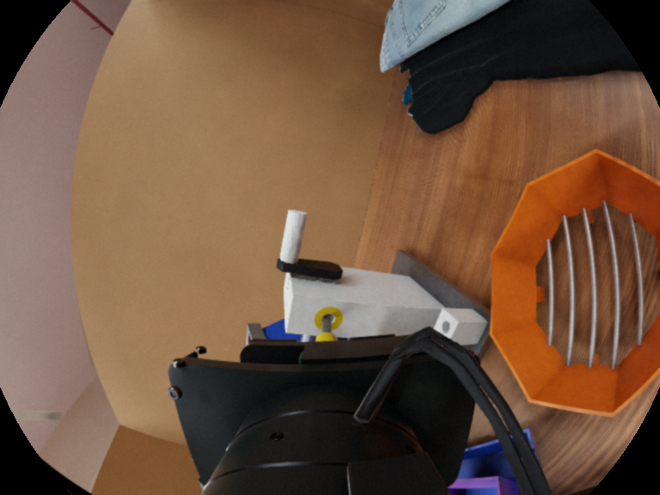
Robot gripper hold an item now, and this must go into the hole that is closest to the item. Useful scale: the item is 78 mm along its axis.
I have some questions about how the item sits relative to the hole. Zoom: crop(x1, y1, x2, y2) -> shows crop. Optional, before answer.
crop(280, 280, 380, 380)
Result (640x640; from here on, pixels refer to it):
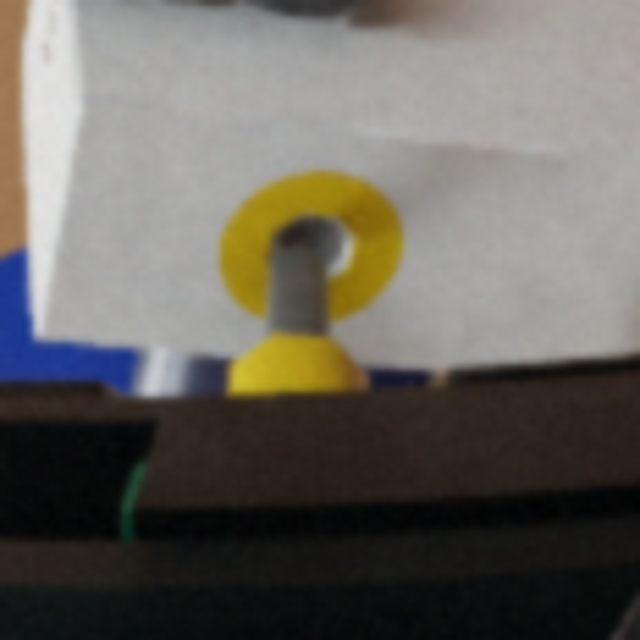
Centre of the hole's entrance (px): (311, 251)
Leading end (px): (298, 257)
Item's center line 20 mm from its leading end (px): (298, 327)
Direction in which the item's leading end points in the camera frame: [-0.01, -0.17, 0.99]
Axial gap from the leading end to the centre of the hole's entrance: 1 mm
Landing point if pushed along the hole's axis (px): (296, 252)

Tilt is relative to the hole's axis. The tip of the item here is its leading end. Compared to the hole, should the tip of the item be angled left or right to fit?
Left.

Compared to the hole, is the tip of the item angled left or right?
Right.

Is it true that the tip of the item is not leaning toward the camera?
Yes
